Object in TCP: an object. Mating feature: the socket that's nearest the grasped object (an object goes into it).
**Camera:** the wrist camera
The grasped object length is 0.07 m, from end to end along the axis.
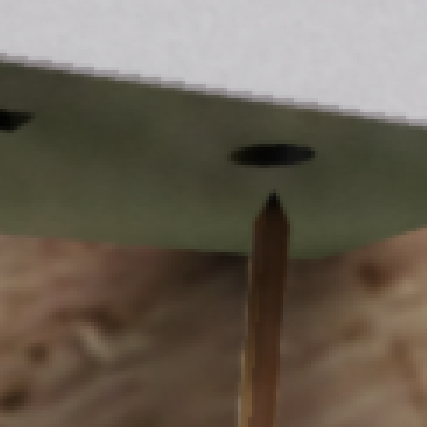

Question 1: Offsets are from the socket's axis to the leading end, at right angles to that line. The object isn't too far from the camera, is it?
Yes, it is.
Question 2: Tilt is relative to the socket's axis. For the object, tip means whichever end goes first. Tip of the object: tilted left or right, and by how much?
Right by 5.9°
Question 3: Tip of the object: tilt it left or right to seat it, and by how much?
Left by 5.9°
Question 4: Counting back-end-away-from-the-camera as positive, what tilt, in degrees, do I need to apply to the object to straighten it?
-7.3 degrees
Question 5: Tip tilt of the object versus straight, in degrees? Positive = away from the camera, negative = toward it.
-7.3°
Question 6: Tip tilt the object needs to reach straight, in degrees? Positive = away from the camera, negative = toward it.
+7.3°
